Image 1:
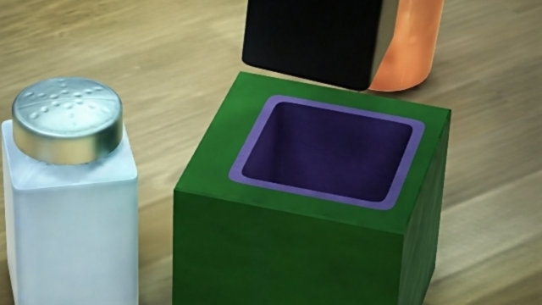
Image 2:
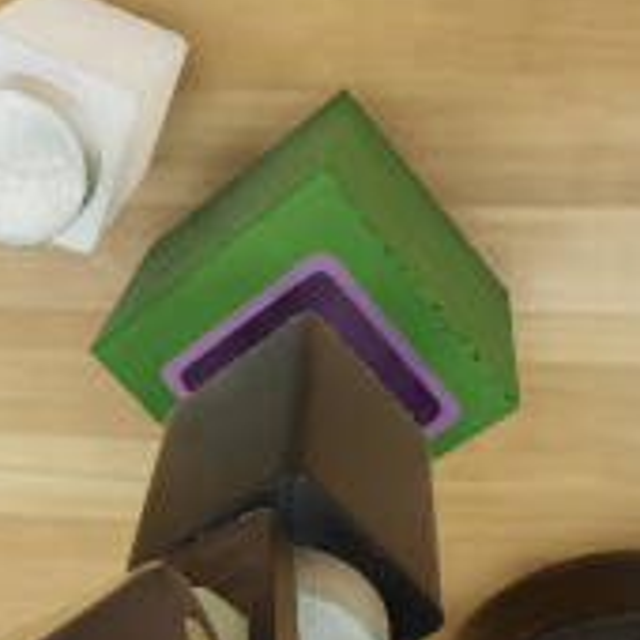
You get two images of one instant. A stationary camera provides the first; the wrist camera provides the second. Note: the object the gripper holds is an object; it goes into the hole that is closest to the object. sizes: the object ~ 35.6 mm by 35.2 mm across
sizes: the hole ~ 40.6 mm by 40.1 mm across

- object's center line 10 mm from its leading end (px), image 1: (322, 19)
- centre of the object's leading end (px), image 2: (298, 425)
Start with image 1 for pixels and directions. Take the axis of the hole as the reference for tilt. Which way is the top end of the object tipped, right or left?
It's tipped right.
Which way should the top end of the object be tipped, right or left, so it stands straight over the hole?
It should be tipped left.
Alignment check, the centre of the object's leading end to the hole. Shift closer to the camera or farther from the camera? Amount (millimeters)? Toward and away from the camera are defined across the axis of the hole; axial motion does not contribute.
closer, 7 mm
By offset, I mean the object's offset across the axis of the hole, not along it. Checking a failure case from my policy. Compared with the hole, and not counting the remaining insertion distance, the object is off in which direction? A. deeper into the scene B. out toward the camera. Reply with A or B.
A
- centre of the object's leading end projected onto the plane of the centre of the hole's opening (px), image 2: (313, 357)
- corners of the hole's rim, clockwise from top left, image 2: (173, 375), (322, 265), (448, 412), (298, 507)
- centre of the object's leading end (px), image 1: (318, 50)
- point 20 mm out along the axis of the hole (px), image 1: (332, 89)
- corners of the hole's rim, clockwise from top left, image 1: (277, 100), (415, 125), (383, 204), (238, 176)
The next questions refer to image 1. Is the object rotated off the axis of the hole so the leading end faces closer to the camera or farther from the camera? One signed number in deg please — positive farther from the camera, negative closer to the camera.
-1
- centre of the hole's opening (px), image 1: (328, 150)
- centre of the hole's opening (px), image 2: (309, 393)
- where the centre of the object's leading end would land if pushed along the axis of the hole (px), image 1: (313, 134)
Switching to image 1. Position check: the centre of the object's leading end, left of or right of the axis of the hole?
left
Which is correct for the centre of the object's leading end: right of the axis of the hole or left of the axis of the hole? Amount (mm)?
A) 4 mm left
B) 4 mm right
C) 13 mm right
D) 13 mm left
A
